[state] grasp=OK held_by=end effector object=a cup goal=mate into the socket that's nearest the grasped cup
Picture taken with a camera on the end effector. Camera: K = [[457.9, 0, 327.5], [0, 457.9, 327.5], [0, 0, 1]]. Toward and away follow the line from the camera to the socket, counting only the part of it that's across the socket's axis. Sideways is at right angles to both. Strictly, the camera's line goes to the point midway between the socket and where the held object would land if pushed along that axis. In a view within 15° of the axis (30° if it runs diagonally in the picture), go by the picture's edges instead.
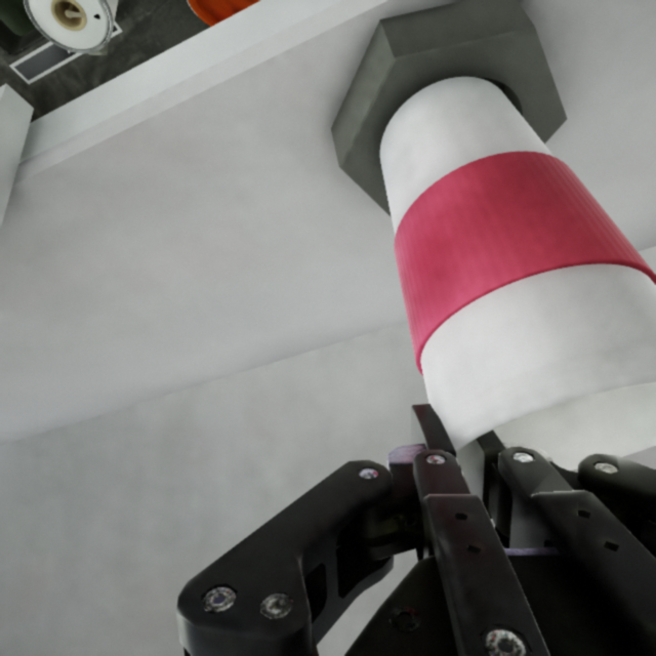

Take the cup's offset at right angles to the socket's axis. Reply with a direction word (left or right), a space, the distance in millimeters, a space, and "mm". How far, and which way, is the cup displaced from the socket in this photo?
left 3 mm

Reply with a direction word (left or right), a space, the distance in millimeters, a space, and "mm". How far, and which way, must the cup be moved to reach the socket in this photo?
right 3 mm

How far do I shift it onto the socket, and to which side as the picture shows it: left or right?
3 mm to the right

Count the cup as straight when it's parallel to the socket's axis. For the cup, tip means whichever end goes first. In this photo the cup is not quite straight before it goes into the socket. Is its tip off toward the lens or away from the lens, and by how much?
Away from the lens, 3°

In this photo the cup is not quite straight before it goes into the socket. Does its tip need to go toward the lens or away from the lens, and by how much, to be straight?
Toward the lens, 3°

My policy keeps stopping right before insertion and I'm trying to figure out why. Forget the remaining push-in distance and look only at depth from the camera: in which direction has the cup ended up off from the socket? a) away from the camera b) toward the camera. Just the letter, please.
b
